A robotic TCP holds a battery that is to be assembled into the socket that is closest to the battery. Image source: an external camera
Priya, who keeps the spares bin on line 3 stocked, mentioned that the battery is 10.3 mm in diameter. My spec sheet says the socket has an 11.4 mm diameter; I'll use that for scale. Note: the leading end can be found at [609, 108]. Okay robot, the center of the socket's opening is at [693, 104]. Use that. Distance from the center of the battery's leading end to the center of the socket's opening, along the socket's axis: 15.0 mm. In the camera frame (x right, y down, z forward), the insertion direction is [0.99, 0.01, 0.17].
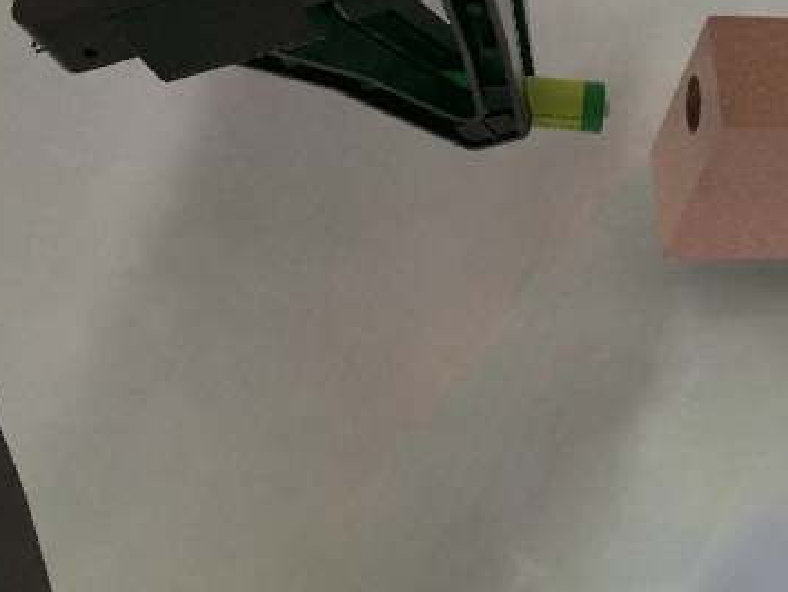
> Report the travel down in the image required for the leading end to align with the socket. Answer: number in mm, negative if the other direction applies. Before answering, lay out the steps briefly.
Leading end at [609, 108], socket at [693, 104]
Gap along the axis ≈ 15.0 mm
Pushed straight in, it lands at [683, 110]
Its miss has a component of 6.2 px down in the image
Scale that way ≈ 5.1 px/mm
Offset = 6.2 / 5.1 = 1.2 mm
Answer: -1.2

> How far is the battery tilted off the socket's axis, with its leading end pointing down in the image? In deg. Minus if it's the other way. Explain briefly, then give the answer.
Leading end at [609, 108]
10 mm back along its center line: [558, 104]
If it were straight, that would be at [559, 108]
The difference has a component of 3.8 px up in the image
At about 5.09 px/mm, that's 3.8 / 5.09 = 0.7 mm
Its tail end leans asin(0.7 / 10) = 4° that way, so its leading end points down in the image
Answer: 4

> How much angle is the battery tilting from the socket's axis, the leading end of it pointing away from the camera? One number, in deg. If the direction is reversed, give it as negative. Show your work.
If it were straight, the battery would be seen about 77° from end-on
It's seen about 88° from end-on
Its tail end leans 88 - 77 = 11° away from the camera, so its leading end points towards the camera
Answer: -11

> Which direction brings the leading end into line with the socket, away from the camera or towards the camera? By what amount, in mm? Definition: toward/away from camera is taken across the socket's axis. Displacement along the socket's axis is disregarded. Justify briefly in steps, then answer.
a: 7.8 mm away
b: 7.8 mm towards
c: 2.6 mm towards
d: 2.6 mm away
Leading end at [609, 108], socket at [693, 104]
Gap along the axis ≈ 15.0 mm
Pushed straight in, it lands at [683, 110]
Its miss has a component of 10.1 px away from the camera
Scale that way ≈ 1.3 px/mm
Offset = 10.1 / 1.3 = 7.8 mm
Answer: b

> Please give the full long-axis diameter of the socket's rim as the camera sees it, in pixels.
58

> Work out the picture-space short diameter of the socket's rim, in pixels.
15

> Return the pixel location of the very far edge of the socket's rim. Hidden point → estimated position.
[685, 104]

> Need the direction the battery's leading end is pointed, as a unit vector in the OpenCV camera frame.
[1.00, 0.09, -0.01]

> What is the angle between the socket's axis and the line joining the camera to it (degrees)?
75

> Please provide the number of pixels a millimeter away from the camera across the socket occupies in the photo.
1.3

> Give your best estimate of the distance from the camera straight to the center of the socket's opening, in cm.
41.7 cm
